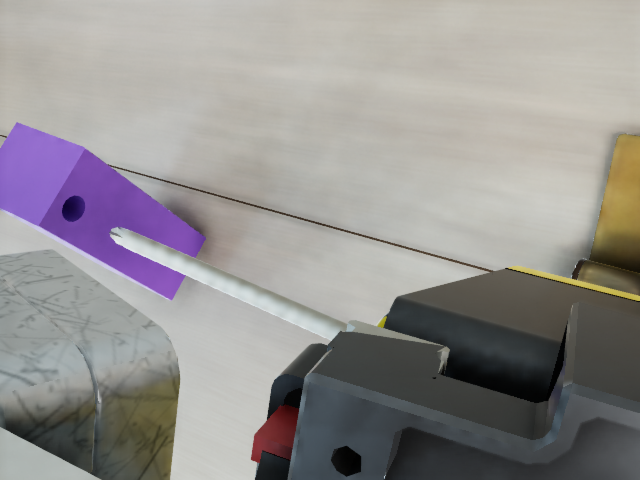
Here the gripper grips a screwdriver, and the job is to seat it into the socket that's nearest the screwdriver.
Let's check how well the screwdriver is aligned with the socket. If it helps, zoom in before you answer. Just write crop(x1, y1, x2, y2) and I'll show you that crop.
crop(60, 150, 200, 290)
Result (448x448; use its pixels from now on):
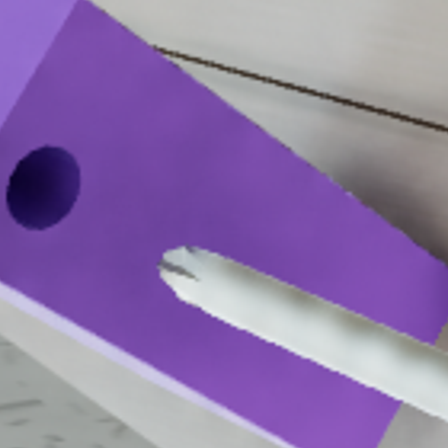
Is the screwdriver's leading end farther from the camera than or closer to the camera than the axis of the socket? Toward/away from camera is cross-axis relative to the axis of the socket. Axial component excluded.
farther
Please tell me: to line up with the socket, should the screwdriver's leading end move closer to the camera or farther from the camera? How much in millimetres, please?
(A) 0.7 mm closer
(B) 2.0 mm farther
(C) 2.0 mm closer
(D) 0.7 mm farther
C
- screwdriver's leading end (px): (164,261)
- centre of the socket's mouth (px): (44,188)
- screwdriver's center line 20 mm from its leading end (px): (317,329)
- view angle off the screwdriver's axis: 44 degrees
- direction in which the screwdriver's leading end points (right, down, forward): [-0.81, -0.30, 0.51]
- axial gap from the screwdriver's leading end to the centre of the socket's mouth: 16.2 mm
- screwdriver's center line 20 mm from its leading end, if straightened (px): (314,329)
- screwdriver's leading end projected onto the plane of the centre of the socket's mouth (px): (51,211)
